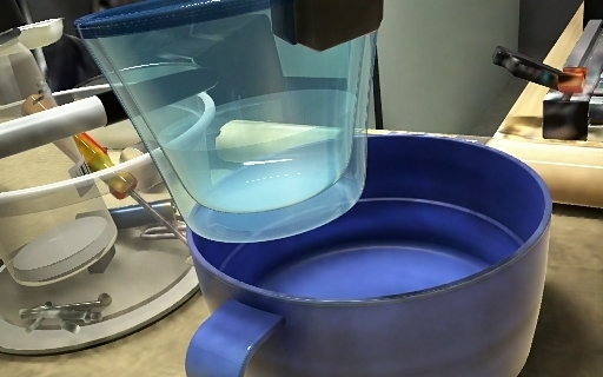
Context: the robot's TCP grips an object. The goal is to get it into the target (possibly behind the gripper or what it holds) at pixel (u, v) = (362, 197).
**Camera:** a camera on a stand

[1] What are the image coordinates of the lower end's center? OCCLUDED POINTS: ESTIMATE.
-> [275, 206]
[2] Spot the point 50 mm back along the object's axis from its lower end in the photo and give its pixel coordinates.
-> [239, 33]
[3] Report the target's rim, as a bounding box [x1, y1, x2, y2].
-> [193, 134, 545, 297]
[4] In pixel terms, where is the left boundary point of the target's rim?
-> [192, 219]
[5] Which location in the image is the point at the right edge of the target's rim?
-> [534, 175]
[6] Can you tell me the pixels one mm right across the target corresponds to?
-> 3.3
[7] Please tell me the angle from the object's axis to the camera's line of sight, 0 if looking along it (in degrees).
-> 69°
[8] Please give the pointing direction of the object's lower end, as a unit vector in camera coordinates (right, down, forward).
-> [0.18, 0.92, 0.34]
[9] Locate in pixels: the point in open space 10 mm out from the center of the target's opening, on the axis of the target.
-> [359, 167]
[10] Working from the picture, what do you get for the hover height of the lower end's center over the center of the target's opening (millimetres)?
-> 4 mm
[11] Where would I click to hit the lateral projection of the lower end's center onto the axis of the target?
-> [361, 186]
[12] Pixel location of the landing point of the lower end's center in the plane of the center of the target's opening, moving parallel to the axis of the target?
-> [277, 217]
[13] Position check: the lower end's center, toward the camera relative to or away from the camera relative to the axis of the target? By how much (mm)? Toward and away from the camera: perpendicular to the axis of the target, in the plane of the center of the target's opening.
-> toward, 6 mm
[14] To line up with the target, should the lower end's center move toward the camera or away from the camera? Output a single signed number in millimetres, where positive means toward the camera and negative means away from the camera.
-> -6
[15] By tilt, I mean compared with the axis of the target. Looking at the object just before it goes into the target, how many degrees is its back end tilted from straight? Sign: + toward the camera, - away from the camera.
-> -5°
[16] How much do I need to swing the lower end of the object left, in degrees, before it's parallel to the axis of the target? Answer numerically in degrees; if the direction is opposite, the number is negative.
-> 3
